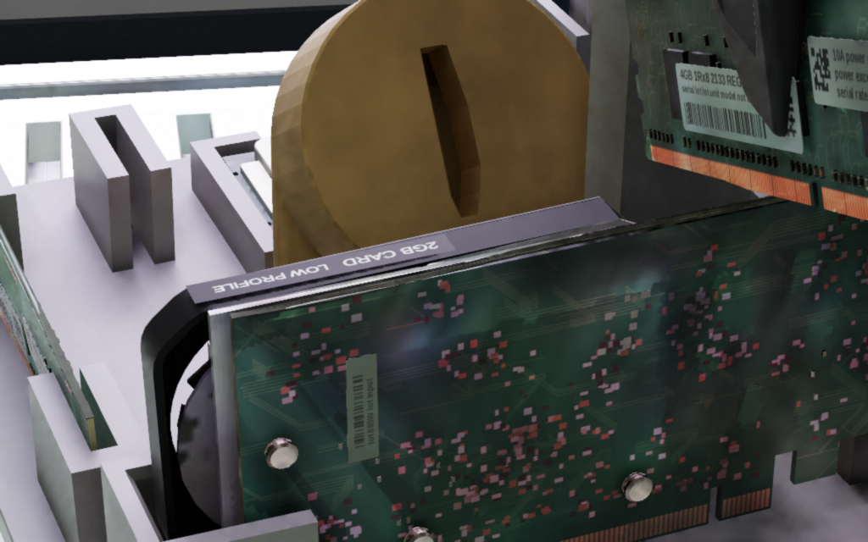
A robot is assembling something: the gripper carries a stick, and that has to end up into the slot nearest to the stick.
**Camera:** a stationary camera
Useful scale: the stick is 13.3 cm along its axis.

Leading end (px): (637, 67)
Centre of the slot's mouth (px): (455, 130)
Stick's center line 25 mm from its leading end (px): (688, 75)
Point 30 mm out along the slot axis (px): (508, 111)
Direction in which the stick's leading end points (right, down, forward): [-0.23, -0.13, 0.96]
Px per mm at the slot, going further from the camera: 4.5
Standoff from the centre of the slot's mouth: 96 mm
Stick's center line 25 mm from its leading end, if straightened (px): (704, 43)
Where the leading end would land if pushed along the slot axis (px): (442, 136)
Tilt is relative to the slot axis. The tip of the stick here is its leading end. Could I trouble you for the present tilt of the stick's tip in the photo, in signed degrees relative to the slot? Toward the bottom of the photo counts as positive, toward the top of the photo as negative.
-9°
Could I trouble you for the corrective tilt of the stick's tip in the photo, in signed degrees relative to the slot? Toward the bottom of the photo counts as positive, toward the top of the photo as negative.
+9°
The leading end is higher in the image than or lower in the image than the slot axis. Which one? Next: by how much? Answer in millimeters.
0 mm
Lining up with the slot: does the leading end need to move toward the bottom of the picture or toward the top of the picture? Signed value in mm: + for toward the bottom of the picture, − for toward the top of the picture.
0
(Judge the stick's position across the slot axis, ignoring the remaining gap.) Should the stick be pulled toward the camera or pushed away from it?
pushed
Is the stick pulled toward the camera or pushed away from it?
pulled
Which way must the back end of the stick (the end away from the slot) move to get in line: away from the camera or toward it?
Away from the camera
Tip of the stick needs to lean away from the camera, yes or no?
No
